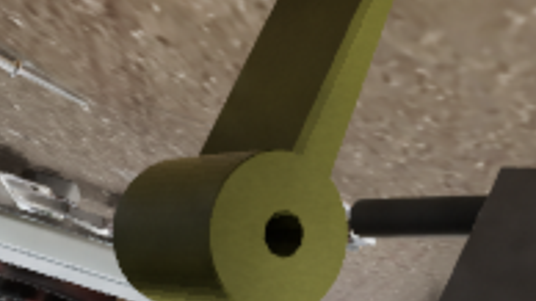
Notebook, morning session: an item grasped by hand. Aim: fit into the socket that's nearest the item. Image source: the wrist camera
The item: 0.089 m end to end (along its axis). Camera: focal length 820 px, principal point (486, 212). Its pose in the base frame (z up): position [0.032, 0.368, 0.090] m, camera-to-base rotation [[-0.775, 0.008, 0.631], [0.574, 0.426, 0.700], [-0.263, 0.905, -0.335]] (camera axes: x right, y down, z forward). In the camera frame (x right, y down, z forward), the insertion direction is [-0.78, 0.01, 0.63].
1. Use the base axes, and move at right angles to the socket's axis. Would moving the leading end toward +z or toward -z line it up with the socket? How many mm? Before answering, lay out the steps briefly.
Move toward the bottom of the picture ≈ 2.3 mm, along [0.00, 0.41, 0.91]
Move away from the viewer ≈ -2.5 mm, along [0.00, 0.91, -0.41]
z: 2.3 × 0.91 + -2.5 × -0.41 = 3.1 mm
Final answer: +z, 3.1 mm
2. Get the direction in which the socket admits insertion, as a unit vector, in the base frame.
[1.00, 0.00, 0.00]
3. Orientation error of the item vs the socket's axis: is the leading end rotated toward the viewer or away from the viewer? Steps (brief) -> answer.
If it were straight, the item would be seen about 42° from end-on
It's seen about 50° from end-on
Its rear end leans 50 - 42 = 8° away from the viewer, so its leading end points toward the viewer
Final answer: Toward
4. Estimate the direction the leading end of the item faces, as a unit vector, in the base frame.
[0.99, -0.12, 0.07]
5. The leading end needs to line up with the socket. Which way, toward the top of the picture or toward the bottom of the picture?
Down
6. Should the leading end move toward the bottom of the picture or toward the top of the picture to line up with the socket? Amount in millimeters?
Down, 2.3 mm
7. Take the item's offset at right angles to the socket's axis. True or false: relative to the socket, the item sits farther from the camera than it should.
True
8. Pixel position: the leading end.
(360, 218)
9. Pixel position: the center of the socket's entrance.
(284, 234)
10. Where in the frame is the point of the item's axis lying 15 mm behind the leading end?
(447, 217)
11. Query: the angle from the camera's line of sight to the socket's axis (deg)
37°
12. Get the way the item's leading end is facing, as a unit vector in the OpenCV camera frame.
[-0.85, 0.02, 0.52]
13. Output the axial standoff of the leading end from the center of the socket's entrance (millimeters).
14.1 mm
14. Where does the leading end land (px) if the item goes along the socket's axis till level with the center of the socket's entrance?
(297, 218)
